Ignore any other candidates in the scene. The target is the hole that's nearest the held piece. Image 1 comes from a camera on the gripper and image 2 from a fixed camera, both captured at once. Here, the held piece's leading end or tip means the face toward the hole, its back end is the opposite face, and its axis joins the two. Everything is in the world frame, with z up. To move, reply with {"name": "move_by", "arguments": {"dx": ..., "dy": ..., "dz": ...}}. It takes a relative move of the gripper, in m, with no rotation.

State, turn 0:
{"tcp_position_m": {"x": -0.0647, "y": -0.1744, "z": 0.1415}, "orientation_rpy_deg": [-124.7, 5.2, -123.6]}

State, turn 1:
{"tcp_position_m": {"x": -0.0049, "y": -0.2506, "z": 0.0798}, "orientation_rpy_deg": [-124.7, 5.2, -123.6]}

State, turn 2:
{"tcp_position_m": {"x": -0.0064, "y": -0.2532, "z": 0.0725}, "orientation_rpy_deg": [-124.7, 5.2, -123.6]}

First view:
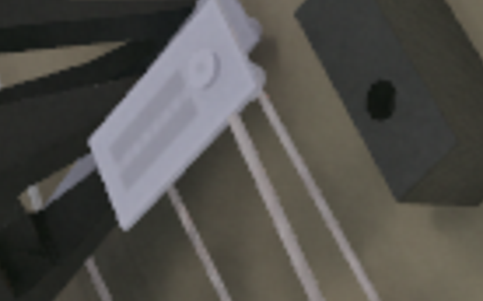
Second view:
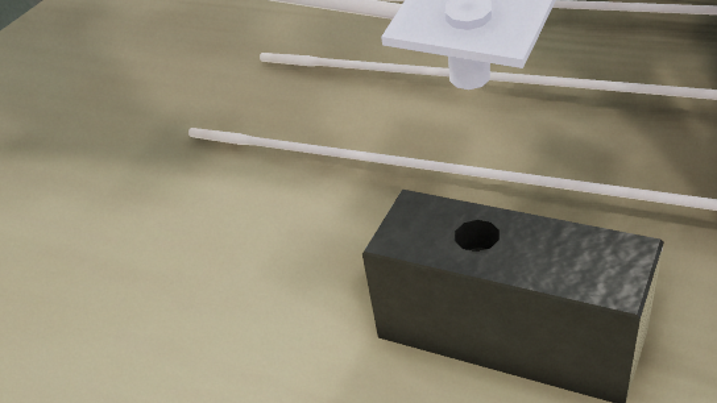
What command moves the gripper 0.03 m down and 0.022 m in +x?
{"name": "move_by", "arguments": {"dx": 0.0220, "dy": 0.0000, "dz": -0.0300}}
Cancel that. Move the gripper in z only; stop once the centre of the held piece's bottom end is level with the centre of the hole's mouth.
{"name": "move_by", "arguments": {"dx": 0.0000, "dy": 0.0000, "dz": -0.0332}}
